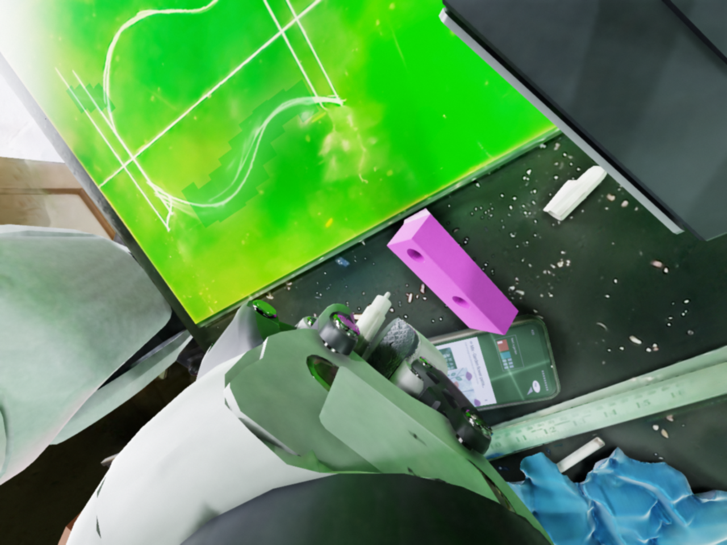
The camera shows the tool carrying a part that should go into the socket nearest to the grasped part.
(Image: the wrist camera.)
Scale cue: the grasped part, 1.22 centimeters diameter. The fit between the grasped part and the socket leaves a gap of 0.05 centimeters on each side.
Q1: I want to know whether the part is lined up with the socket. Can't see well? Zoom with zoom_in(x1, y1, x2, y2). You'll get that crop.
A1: zoom_in(320, 200, 460, 340)
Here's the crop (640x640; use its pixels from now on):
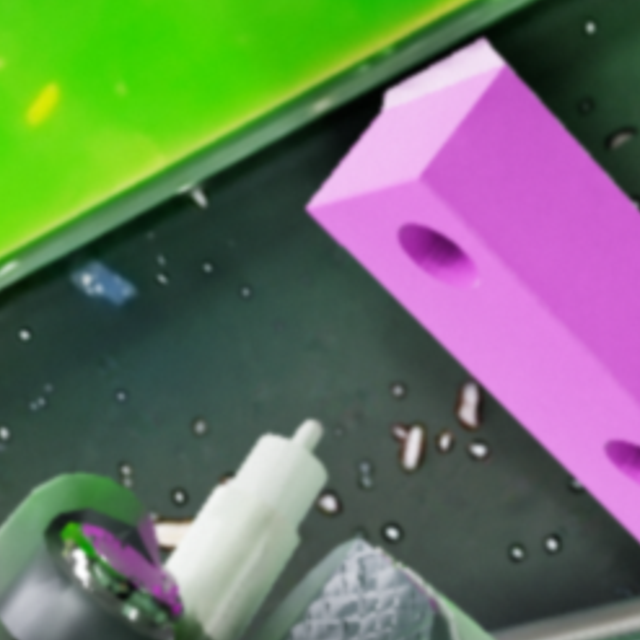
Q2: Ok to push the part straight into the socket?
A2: Not yet. Swing the part's rear end 4° left and 8° to the far side, pivoting on its leading end. Move the part 2.2 mm to the far side. Then slide it straight in.
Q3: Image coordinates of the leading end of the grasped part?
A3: (316, 422)
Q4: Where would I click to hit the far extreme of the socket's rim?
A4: (426, 272)
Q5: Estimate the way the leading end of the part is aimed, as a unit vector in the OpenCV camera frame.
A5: [0.53, -0.74, 0.41]
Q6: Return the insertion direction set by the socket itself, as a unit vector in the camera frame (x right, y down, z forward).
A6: [0.60, -0.75, 0.27]
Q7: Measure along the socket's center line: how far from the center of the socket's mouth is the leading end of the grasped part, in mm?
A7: 29.9 mm
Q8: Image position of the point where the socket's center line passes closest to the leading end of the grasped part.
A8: (312, 424)
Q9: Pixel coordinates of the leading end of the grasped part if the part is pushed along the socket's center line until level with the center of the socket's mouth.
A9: (443, 252)
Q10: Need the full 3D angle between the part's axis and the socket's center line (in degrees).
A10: 9°
